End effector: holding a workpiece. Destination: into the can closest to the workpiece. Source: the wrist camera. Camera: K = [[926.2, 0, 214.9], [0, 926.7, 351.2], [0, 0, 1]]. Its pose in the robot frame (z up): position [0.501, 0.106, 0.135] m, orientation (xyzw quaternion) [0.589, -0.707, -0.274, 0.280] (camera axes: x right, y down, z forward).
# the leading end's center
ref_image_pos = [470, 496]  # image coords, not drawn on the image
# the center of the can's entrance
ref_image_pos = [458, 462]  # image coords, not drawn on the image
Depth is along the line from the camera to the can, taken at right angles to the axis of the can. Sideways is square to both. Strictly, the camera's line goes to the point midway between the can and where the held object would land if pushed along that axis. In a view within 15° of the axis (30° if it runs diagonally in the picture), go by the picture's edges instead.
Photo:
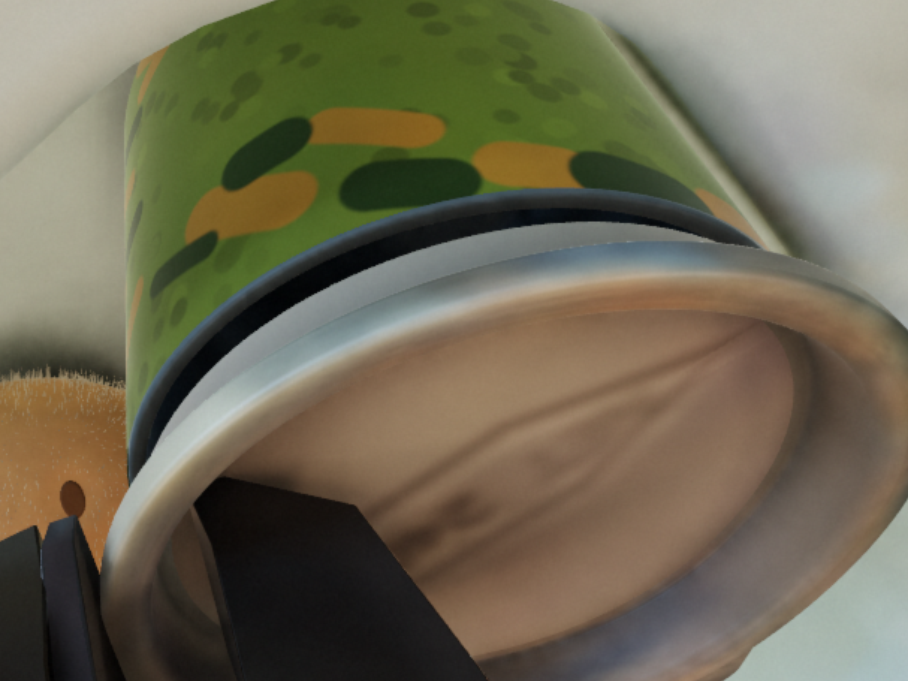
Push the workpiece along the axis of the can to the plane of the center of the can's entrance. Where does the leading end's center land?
[450, 434]
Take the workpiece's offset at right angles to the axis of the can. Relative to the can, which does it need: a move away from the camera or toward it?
away
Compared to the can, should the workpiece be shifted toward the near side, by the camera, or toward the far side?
Toward the far side, 4.7 mm.
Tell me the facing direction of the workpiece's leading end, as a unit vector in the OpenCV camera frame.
[-0.14, -0.69, 0.71]
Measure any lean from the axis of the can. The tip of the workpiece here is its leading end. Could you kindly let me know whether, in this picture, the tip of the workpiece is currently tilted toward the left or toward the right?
The tip is tilted toward the left.
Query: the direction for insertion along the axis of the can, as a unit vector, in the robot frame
[0.00, 0.00, -1.00]
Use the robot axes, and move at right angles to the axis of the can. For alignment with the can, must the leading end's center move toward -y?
Yes
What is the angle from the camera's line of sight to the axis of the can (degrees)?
56
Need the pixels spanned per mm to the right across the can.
10.7
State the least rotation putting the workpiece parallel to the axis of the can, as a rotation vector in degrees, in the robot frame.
[-4, -1, 0]
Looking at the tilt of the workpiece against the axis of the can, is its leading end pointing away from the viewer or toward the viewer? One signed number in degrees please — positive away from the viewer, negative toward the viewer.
1
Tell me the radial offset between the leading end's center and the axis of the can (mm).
4.7
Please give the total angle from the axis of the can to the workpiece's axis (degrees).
4
